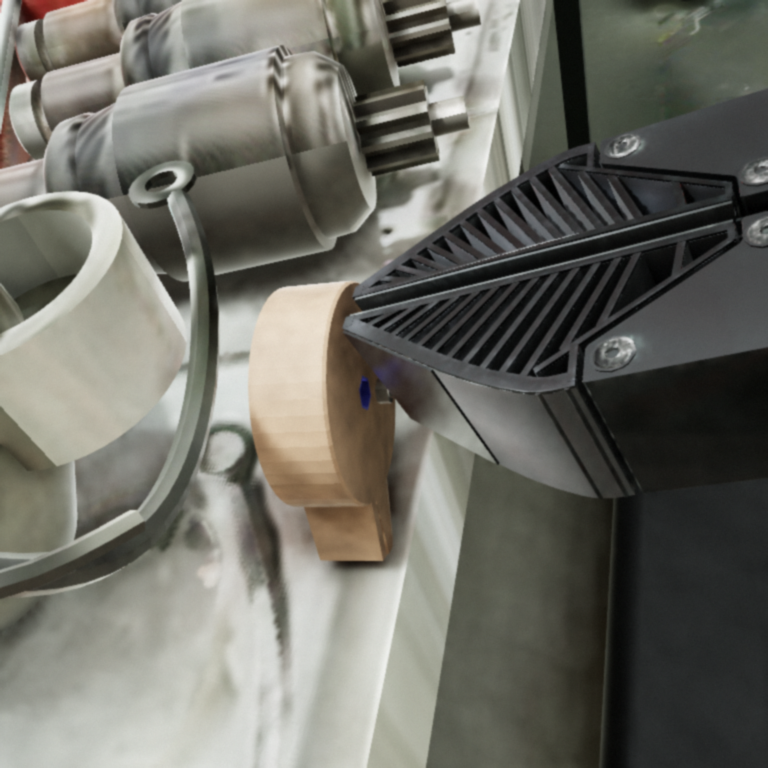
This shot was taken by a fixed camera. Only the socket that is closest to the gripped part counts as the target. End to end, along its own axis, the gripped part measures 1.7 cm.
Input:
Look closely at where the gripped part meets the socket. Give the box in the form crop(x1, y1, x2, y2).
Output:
crop(330, 350, 430, 450)
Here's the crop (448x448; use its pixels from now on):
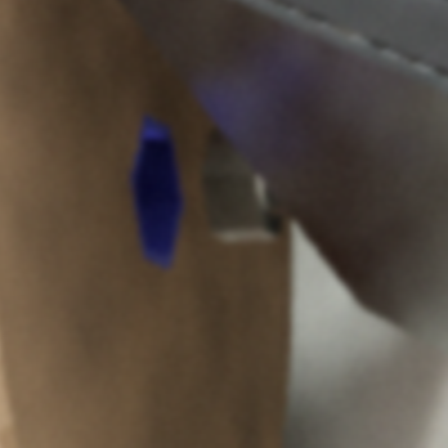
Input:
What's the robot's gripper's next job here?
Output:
It's lined up and straight, so guide it straight in.
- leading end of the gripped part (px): (218, 184)
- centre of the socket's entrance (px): (157, 192)
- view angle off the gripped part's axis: 74 deg
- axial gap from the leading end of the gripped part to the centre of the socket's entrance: 3 mm
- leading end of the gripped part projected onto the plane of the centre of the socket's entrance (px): (158, 188)
